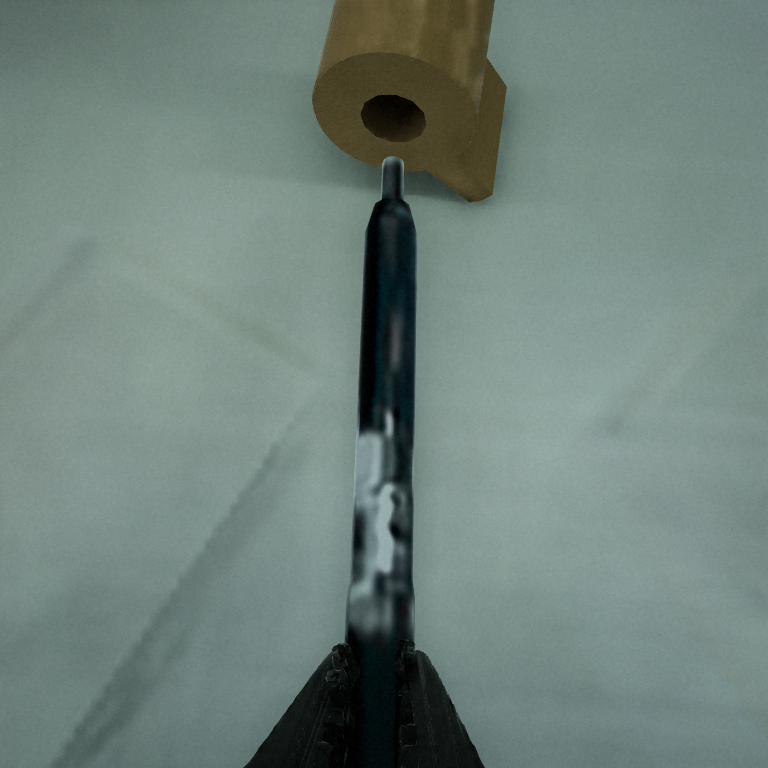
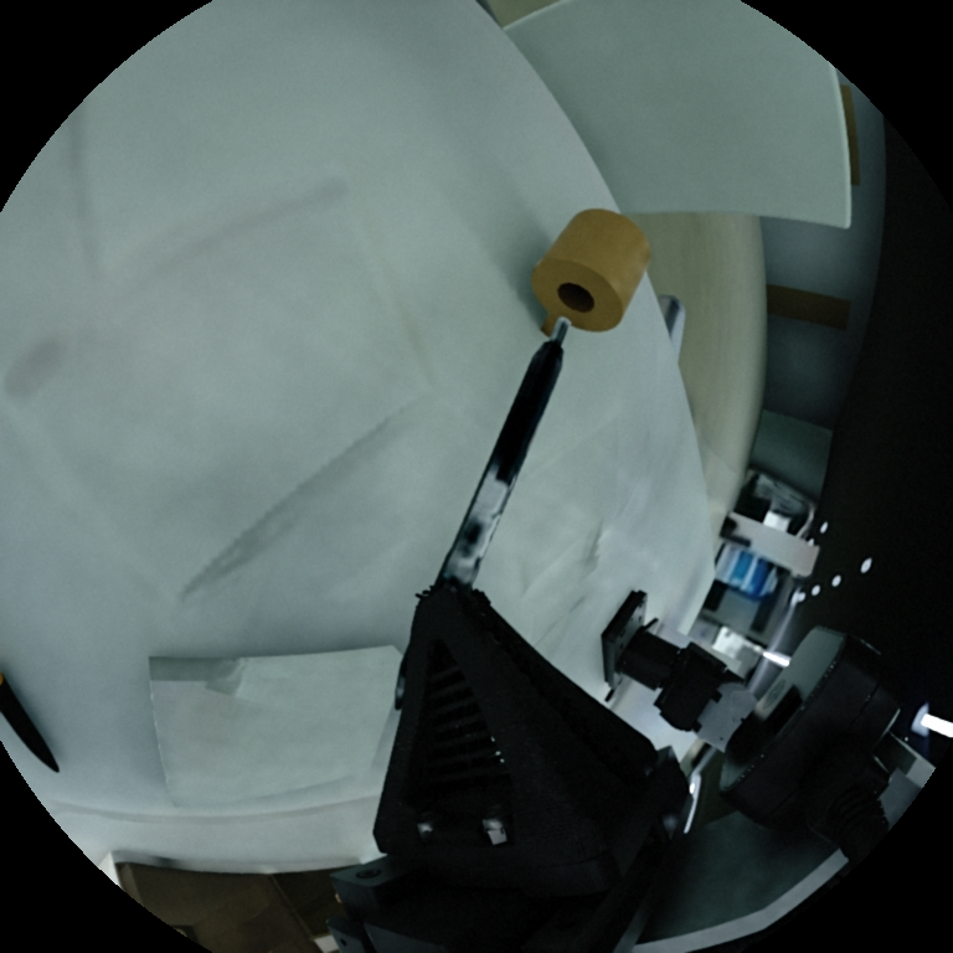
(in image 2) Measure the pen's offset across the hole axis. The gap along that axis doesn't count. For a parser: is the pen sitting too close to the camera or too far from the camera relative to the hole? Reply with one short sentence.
It is too far from the camera.

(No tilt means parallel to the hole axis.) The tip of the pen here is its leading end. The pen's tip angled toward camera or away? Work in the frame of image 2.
toward

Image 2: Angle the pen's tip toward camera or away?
away

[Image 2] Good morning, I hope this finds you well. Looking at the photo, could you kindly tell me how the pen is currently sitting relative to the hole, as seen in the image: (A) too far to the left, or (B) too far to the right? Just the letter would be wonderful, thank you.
B

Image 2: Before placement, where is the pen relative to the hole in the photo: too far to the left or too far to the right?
It's too far to the right.

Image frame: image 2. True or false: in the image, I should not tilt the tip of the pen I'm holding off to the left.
True
